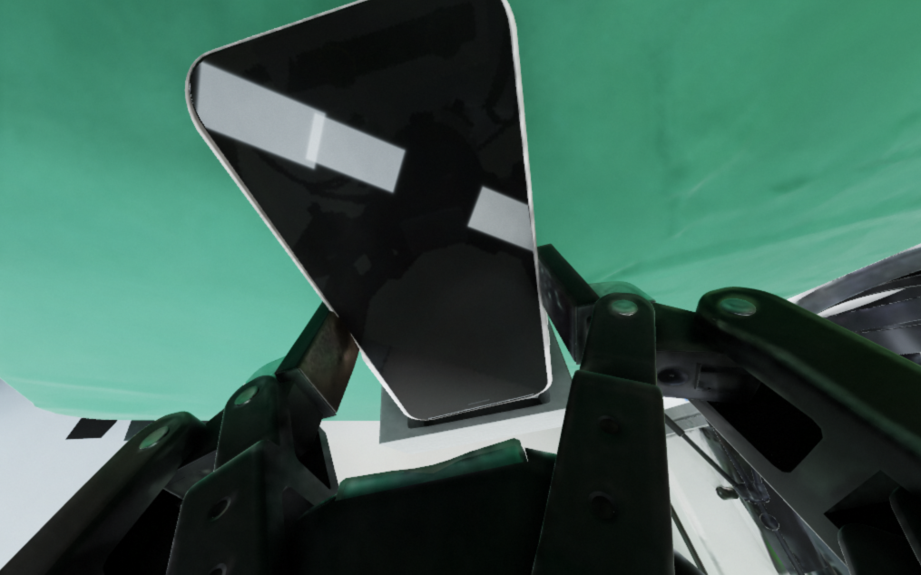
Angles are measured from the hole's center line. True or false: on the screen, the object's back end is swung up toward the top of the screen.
True

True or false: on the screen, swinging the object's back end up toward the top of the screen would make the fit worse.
True

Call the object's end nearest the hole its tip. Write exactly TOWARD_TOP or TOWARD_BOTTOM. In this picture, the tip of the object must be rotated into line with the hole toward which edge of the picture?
TOWARD_TOP

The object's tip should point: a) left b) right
a

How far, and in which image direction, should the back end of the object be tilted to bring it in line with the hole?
6° to the right

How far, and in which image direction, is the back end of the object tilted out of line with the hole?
6° to the left

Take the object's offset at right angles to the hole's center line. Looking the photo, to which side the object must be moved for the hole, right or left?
Left
